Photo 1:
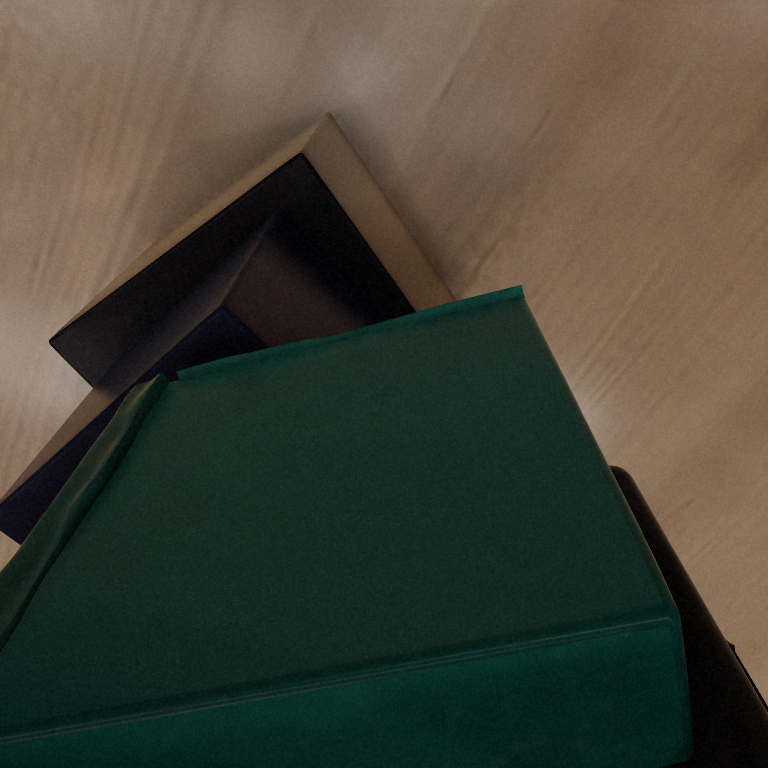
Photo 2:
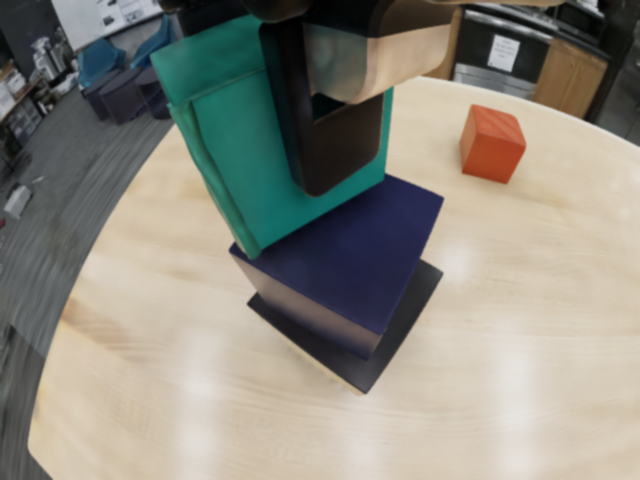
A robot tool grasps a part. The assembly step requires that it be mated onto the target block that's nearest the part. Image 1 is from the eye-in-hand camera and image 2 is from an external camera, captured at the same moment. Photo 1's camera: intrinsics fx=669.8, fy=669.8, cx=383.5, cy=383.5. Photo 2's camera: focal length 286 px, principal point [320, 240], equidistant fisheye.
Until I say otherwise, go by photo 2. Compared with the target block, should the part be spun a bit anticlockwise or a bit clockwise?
anticlockwise
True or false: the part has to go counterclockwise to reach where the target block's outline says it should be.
True.
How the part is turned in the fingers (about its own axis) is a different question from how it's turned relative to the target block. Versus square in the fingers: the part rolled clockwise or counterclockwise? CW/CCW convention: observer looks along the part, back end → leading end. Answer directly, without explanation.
clockwise
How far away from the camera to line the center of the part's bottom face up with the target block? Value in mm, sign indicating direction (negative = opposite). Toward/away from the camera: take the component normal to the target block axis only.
-17.8
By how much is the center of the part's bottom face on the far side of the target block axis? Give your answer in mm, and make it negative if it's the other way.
17.8
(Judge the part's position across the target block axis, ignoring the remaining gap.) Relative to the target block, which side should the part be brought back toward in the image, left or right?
Right
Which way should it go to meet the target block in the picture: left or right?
Right
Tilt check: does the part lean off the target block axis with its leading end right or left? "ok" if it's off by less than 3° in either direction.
ok
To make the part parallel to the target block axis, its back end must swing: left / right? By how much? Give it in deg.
0°
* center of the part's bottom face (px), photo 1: [373, 492]
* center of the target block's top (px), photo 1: [231, 535]
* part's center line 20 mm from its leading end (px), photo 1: [368, 616]
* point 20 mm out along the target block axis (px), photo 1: [195, 651]
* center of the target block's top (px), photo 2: [342, 220]
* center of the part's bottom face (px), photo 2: [282, 172]
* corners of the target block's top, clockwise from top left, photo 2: [314, 146], [446, 196], [382, 337], [225, 250]
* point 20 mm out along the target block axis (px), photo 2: [340, 171]
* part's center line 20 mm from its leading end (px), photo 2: [269, 120]
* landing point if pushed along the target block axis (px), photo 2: [285, 184]
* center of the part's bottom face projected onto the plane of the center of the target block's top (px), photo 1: [374, 465]
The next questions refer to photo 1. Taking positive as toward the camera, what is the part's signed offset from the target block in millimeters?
+15.9 mm
